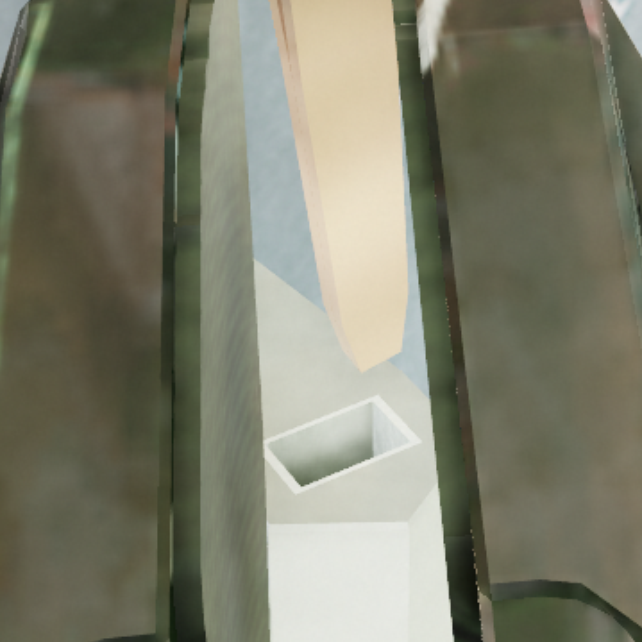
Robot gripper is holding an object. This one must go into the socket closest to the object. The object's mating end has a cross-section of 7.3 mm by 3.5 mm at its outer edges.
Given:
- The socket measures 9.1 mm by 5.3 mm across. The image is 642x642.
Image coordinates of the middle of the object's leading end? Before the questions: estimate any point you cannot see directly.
(371, 351)

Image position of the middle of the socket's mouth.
(338, 443)

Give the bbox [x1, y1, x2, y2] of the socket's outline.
[264, 401, 410, 487]

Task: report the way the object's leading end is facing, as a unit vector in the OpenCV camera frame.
[0.07, 0.75, 0.66]

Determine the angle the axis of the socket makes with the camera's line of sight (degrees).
49

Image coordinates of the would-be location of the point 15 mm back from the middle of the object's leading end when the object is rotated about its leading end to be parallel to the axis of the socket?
(370, 169)

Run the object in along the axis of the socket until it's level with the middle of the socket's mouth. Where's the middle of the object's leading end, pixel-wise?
(372, 469)

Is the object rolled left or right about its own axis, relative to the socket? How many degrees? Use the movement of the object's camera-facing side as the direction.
0°

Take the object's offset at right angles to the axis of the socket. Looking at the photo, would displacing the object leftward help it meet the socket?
Yes

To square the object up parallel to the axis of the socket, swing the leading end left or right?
left

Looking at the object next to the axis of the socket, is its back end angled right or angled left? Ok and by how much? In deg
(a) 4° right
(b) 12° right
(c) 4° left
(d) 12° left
c

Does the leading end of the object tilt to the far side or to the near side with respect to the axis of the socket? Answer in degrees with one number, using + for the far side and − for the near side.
11

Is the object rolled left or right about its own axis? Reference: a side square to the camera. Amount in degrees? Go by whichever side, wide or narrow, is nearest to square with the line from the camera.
27° right

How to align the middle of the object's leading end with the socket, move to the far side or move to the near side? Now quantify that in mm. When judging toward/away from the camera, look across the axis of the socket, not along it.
2.9 mm to the far side
